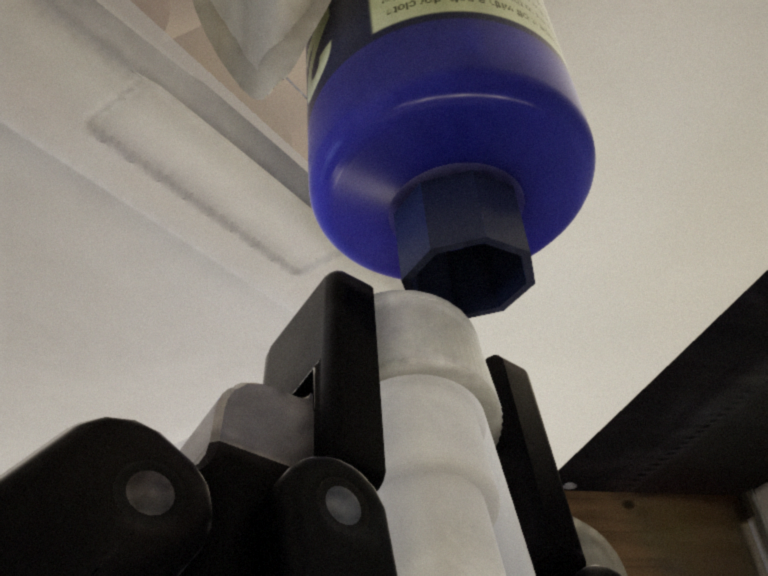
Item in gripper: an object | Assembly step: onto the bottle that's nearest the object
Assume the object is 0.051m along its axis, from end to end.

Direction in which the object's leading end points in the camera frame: [-0.10, -0.53, 0.84]
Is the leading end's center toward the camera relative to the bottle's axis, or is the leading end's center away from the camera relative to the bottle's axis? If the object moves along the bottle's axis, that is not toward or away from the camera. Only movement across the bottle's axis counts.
Away
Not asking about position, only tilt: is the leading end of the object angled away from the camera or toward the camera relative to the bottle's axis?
Away
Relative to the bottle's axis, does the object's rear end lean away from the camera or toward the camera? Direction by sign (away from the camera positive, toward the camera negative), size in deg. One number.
-21
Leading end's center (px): (395, 361)
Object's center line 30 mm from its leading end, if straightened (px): (415, 548)
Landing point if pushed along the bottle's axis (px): (391, 317)
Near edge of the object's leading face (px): (380, 291)
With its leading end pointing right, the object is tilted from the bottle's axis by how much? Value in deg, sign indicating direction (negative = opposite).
-4
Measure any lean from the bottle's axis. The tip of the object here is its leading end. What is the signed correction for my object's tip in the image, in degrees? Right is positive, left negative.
4°
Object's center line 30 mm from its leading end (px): (423, 505)
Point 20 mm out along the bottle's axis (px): (490, 392)
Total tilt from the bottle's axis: 21°
